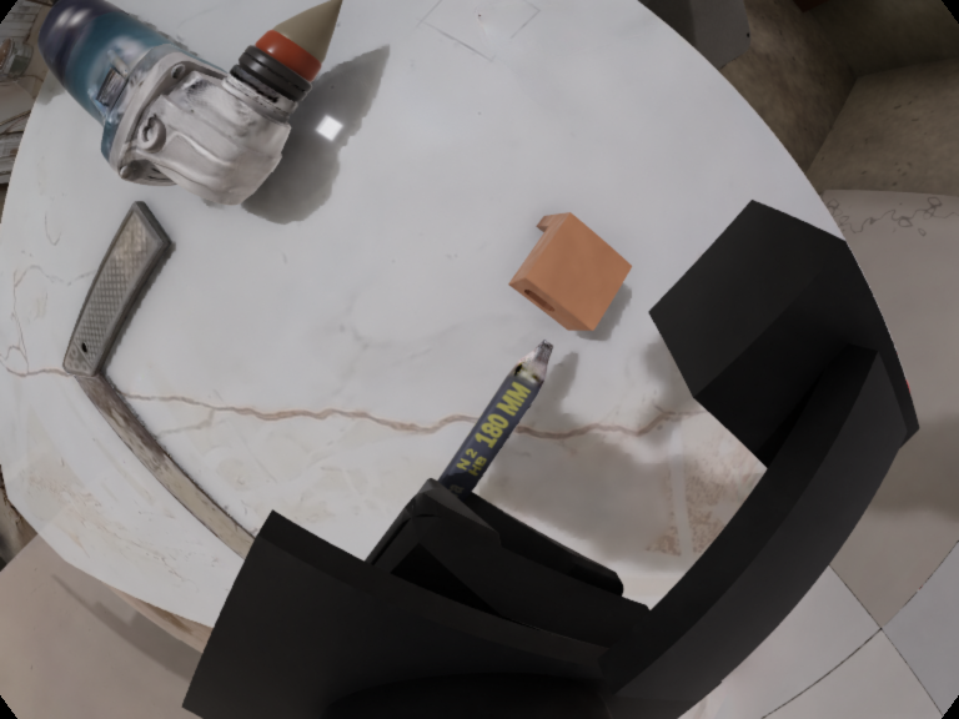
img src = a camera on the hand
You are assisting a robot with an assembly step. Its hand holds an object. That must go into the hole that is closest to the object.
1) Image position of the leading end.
x=549, y=342
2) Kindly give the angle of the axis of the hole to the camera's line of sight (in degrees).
75°
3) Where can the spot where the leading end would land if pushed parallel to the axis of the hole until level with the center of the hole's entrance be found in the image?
x=568, y=312
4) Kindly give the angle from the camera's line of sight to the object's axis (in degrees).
81°
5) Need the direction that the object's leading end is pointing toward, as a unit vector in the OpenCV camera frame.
[0.55, -0.84, 0.02]
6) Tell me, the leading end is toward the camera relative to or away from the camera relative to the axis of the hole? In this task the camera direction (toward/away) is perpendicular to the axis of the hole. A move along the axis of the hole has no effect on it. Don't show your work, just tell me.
Toward
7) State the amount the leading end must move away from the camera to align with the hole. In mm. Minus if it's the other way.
9.2
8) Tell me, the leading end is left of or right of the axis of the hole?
Right
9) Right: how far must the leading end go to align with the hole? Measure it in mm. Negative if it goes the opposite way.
-12.0
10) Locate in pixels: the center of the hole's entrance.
x=539, y=300
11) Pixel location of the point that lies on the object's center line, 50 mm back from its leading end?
x=475, y=454
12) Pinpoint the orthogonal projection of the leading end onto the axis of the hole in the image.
x=520, y=328
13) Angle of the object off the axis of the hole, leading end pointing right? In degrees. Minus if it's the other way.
-1
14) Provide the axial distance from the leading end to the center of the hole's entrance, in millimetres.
14.0 mm
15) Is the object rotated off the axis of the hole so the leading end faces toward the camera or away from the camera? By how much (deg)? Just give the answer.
Toward, 2°
